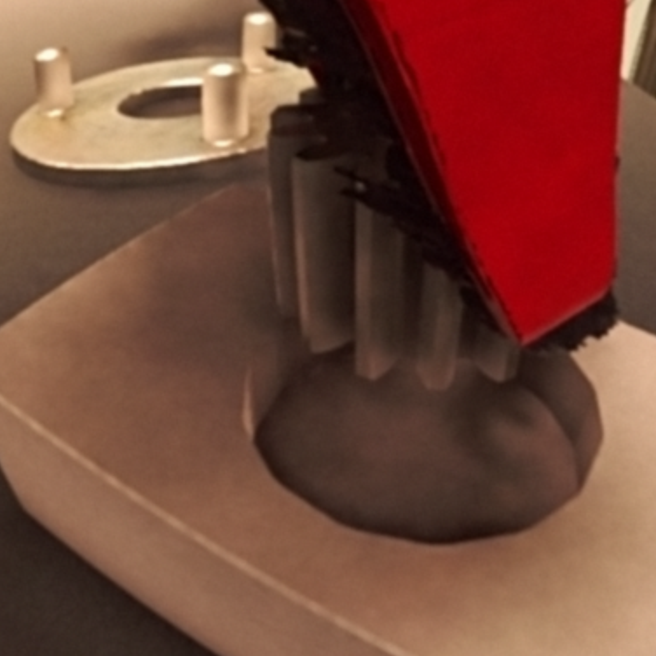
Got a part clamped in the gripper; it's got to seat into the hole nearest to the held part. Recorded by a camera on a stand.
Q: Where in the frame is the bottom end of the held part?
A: (429, 286)
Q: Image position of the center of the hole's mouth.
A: (427, 390)
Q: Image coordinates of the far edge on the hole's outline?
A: (440, 290)
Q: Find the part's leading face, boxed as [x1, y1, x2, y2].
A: [279, 215, 576, 390]
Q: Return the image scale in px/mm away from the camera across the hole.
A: 5.6
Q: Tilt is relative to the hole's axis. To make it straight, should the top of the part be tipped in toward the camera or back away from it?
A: It should be tipped 1.5 degrees back away from the camera.
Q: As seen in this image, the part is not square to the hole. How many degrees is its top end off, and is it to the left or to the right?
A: 2.8 degrees, to the left
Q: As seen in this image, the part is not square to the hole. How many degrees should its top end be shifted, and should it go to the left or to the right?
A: 2.8 degrees, to the right
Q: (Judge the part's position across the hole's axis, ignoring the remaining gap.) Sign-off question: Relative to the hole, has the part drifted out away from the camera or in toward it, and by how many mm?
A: Out away from the camera, 18.8 mm
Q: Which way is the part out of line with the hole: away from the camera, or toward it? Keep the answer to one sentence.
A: It is out of line away from the camera.
